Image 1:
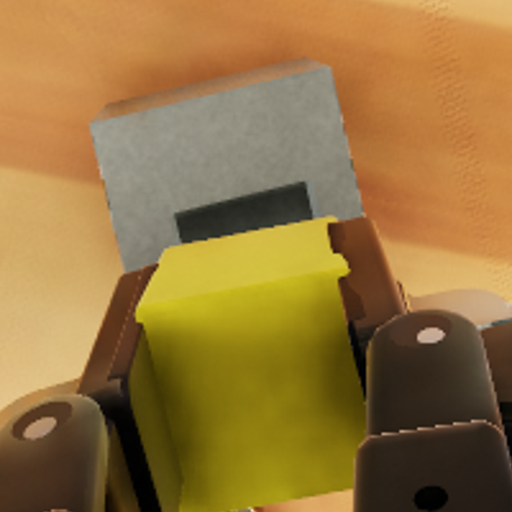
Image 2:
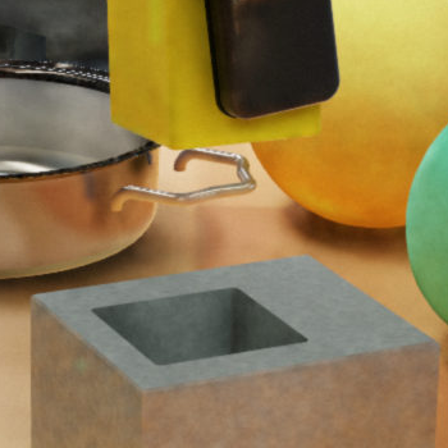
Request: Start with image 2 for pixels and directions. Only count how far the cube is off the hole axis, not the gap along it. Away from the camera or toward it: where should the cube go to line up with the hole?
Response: Toward it
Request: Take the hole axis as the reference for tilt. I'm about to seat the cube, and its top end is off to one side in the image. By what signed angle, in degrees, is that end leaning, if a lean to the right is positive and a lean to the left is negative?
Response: -2°
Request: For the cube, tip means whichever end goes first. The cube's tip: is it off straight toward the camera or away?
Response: Toward, by 6°.
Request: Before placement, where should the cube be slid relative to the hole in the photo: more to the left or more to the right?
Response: It should be slid more to the left.
